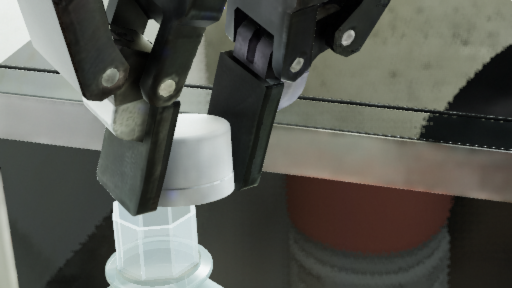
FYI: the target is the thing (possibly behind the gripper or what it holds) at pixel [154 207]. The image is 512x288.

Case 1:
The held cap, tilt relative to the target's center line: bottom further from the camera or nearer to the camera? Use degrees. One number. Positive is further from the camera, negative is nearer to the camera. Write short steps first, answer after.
Bottom at [181, 191]
20 mm back along its center line: [177, 125]
If it were straight, that would be at [177, 130]
The difference has a component of 6.8 px further from the camera
At about 1.54 px/mm, that's 6.8 / 1.54 = 4.4 mm
Its tail end leans asin(4.4 / 20) = 13° that way, so its bottom points nearer to the camera
So: -13
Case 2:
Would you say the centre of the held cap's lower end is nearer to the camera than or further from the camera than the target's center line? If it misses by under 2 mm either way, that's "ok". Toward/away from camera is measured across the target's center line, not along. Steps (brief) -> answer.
Bottom at [181, 191], target at [154, 207]
Gap along the axis ≈ 4.3 mm
Pushed straight on, it lands at [182, 204]
Its miss has a component of 1.1 px further from the camera
Scale that way ≈ 1.7 px/mm
Offset = 1.1 / 1.7 = 0.6 mm
So: ok
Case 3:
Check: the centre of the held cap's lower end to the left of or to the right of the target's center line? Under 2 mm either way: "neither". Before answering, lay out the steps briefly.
Bottom at [181, 191], target at [154, 207]
Gap along the axis ≈ 4.3 mm
Pushed straight on, it lands at [182, 204]
Its miss has a component of 28.4 px to the right
Scale that way ≈ 3.41 px/mm
Offset = 28.4 / 3.41 = 8.3 mm
So: right
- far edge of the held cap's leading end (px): [179, 176]
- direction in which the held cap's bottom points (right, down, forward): [0.05, 0.97, 0.25]
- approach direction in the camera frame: [0.03, 0.89, 0.46]
